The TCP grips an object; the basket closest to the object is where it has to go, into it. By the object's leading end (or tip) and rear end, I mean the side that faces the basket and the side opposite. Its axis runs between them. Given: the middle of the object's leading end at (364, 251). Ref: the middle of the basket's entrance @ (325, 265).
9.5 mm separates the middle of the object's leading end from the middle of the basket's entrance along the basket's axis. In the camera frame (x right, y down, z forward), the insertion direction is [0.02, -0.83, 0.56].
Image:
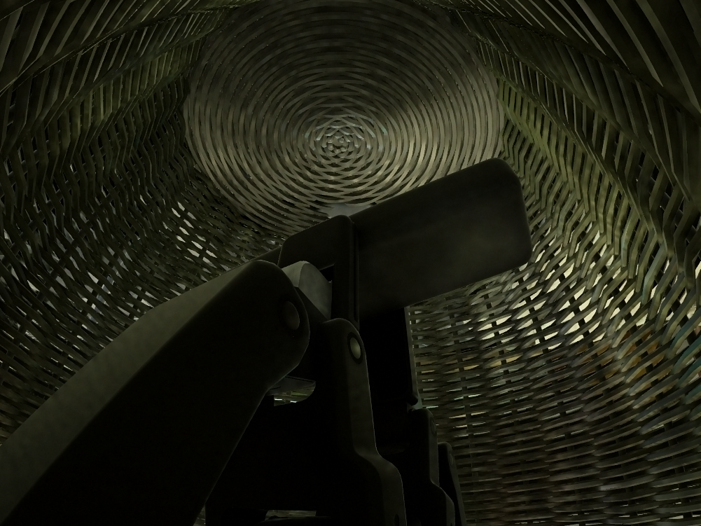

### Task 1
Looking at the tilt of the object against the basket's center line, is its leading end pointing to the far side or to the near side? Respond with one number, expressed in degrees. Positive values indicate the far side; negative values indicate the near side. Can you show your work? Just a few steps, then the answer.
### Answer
Leading end at (364, 251)
10 mm back along its center line: (366, 273)
If it were straight, that would be at (364, 276)
The difference has a component of 2.9 px to the near side
At about 1.75 px/mm, that's 2.9 / 1.75 = 1.7 mm
Its rear end leans asin(1.7 / 10) = 10° that way, so its leading end points to the far side
Final answer: 10

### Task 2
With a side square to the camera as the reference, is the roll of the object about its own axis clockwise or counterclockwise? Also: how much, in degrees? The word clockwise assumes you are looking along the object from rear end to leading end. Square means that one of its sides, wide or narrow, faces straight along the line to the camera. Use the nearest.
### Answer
23 degrees counterclockwise

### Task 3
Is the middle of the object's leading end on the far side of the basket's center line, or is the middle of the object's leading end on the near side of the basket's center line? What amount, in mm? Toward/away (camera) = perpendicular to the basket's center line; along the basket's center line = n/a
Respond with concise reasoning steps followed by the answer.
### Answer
Leading end at (364, 251), basket at (325, 265)
Gap along the axis ≈ 9.5 mm
Pushed straight in, it lands at (364, 229)
Its miss has a component of 36.7 px to the near side
Scale that way ≈ 1.63 px/mm
Offset = 36.7 / 1.63 = 22.5 mm
Final answer: 22.5 mm to the near side

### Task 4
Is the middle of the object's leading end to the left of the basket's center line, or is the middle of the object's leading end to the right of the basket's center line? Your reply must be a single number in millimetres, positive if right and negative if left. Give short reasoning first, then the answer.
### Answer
Leading end at (364, 251), basket at (325, 265)
Gap along the axis ≈ 9.5 mm
Pushed straight in, it lands at (364, 229)
Its miss has a component of 38.0 px right
Scale that way ≈ 2.7 px/mm
Offset = 38.0 / 2.7 = 14.1 mm
Final answer: 14.1

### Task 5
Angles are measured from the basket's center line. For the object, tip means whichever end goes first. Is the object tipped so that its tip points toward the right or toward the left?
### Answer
Its tip points toward the left.

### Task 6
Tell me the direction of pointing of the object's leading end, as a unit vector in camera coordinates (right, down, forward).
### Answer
[-0.01, -0.73, 0.69]

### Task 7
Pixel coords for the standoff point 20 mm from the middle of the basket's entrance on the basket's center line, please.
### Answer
(322, 309)
